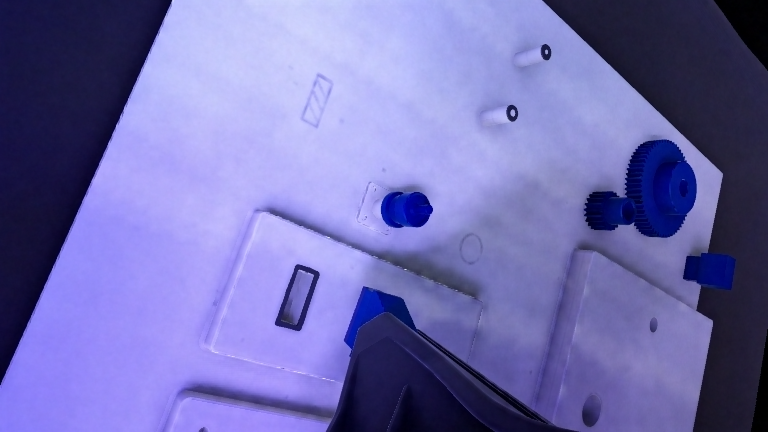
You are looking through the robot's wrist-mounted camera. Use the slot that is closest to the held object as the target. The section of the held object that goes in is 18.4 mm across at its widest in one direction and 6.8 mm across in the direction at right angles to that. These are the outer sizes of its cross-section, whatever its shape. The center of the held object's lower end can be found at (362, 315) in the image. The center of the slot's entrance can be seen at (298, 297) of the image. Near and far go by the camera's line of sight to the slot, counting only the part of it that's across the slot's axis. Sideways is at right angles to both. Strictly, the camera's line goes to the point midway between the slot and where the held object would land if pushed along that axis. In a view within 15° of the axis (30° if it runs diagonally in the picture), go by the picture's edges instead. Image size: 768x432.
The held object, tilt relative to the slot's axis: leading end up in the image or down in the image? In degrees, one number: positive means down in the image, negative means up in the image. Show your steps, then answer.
Leading end at (362, 315)
10 mm back along its center line: (375, 327)
If it were straight, that would be at (380, 321)
The difference has a component of 6.9 px down in the image
At about 3.41 px/mm, that's 6.9 / 3.41 = 2.0 mm
Its tail end leans asin(2.0 / 10) = 12° that way, so its leading end points up in the image
So: -12

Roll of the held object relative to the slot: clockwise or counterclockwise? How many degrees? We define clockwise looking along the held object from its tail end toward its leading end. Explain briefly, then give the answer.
Across its leading end, its midline runs from (352, 343) to (372, 288)
Matched to the slot, that would run from (350, 342) to (374, 288)
So it's rolled about 5° counterclockwise
So: 5° counterclockwise

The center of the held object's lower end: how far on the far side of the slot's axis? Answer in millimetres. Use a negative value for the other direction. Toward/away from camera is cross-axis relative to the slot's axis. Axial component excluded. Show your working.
Leading end at (362, 315), slot at (298, 297)
Gap along the axis ≈ 34.8 mm
Pushed straight in, it lands at (311, 299)
Its miss has a component of 13.3 px farther from the camera
Scale that way ≈ 2.42 px/mm
Offset = 13.3 / 2.42 = 5.5 mm
So: 5.5

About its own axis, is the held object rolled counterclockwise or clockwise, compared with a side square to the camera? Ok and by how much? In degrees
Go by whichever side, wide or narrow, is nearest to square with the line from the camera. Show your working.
Across its leading end, its midline runs from (352, 343) to (372, 288)
Square to the camera, that would run from (343, 338) to (381, 293)
So it's rolled about 23° counterclockwise
So: 23° counterclockwise

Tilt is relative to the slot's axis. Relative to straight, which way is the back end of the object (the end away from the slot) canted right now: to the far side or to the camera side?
Camera side

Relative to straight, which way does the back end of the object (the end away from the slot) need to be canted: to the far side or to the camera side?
Far side

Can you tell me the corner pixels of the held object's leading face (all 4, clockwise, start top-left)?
(363, 285), (381, 290), (361, 344), (343, 341)

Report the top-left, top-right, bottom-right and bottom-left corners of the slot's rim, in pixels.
(298, 268), (315, 275), (298, 326), (280, 320)

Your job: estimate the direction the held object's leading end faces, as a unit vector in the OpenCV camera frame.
[-0.43, -0.17, 0.89]
